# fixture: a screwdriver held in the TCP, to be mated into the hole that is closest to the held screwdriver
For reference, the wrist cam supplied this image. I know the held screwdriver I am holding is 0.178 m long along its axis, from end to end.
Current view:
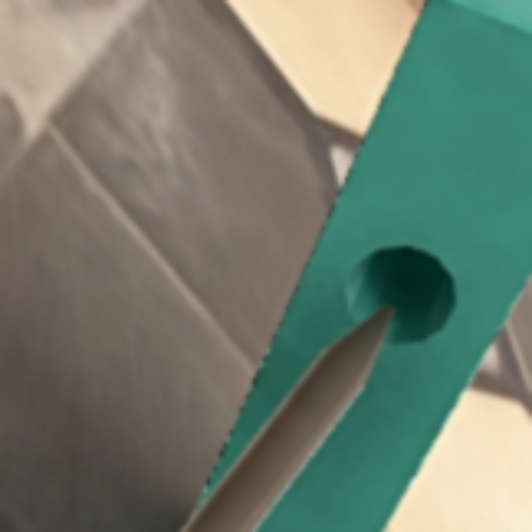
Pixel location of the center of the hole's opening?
[400, 296]

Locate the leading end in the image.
[388, 309]

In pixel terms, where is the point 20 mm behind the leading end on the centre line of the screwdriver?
[270, 463]

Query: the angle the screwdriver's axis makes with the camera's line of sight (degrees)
46°

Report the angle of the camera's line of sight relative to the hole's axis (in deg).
29°

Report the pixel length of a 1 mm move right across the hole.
12.0

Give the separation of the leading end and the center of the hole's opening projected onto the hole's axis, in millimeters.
3.6 mm

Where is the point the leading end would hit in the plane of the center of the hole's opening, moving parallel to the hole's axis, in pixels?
[397, 289]

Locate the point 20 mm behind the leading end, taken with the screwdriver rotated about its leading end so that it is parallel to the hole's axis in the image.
[336, 435]

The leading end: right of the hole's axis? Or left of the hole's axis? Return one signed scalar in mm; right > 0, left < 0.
-0.4

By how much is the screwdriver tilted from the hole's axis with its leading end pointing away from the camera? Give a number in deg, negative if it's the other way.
-15
